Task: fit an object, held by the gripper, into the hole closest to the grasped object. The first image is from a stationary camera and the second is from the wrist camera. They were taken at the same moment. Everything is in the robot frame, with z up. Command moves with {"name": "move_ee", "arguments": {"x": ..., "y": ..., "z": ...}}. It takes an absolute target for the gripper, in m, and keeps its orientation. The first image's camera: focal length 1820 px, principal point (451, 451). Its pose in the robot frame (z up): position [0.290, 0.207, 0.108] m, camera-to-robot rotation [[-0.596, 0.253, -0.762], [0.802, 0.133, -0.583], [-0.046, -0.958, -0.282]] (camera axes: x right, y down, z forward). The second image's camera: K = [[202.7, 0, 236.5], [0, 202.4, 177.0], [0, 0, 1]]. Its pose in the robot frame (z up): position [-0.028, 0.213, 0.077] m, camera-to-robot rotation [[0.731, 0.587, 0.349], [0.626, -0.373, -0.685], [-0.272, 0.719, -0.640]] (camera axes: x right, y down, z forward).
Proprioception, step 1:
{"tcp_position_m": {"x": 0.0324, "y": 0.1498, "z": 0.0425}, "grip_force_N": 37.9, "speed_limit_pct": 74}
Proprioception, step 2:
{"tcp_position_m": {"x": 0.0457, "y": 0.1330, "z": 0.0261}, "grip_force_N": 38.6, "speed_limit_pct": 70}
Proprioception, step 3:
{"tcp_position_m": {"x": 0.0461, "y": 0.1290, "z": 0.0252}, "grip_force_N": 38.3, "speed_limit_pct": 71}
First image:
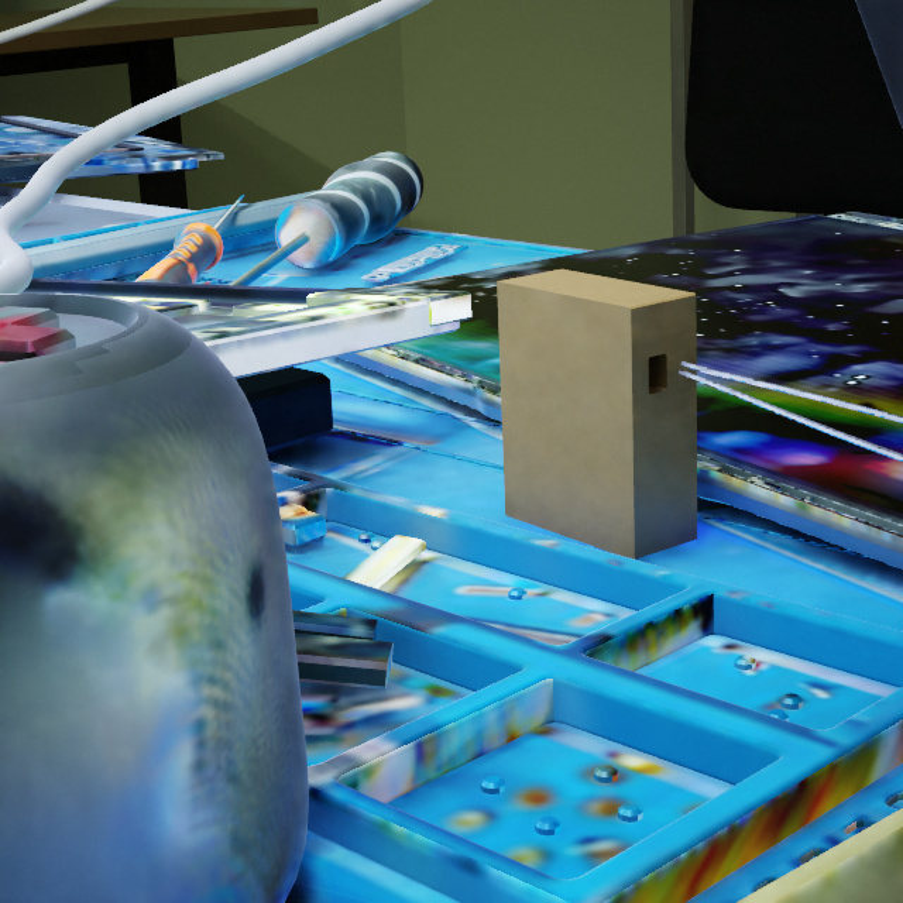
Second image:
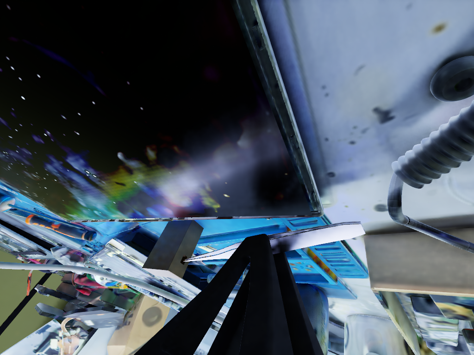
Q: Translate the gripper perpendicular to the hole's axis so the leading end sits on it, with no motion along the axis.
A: {"name": "move_ee", "arguments": {"x": 0.0479, "y": 0.1285, "z": 0.0239}}
